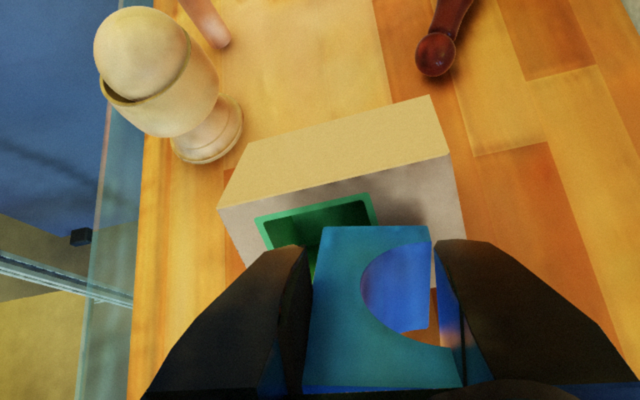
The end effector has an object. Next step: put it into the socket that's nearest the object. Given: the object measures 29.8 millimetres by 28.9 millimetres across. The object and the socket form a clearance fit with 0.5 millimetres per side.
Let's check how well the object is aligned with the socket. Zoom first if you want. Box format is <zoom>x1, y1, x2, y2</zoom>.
<zoom>150, 20, 530, 400</zoom>
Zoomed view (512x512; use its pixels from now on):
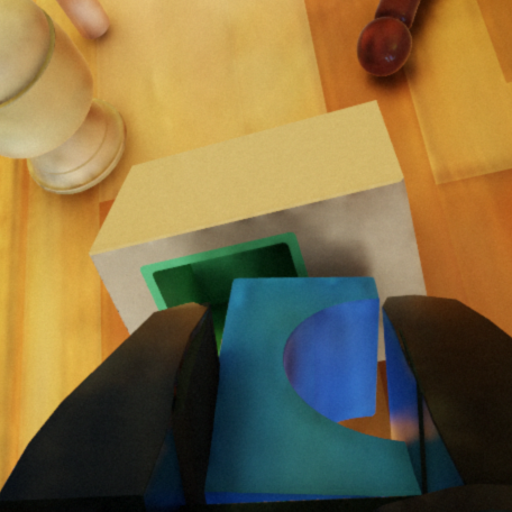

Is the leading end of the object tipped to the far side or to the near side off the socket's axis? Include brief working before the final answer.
If it were straight, the object would be seen about 40° from end-on
It's seen about 32° from end-on
Its tail end leans 40 - 32 = 8° to the near side, so its leading end points to the far side
Answer: Far side

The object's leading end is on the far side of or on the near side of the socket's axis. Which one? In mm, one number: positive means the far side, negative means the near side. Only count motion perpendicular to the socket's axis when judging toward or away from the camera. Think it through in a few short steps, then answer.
Leading end at [303, 334], socket at [238, 311]
Gap along the axis ≈ 4.2 mm
Pushed straight in, it lands at [303, 322]
Its miss has a component of 8.2 px to the far side
Scale that way ≈ 3.49 px/mm
Offset = 8.2 / 3.49 = 2.3 mm
Answer: 2.3

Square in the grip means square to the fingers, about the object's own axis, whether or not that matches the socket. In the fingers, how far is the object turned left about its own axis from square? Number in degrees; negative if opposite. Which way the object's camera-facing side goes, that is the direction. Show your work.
Across its leading end, its midline runs from [236, 334] to [372, 334]
Square in the fingers, that would run from [236, 339] to [372, 329]
So it's rolled about 5° right
Answer: -5

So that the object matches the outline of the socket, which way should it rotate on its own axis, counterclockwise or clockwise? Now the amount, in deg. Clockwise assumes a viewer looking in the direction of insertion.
14° counterclockwise

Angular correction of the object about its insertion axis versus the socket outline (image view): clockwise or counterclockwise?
counterclockwise
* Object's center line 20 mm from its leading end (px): [305, 390]
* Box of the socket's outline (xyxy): [151, 241, 320, 370]
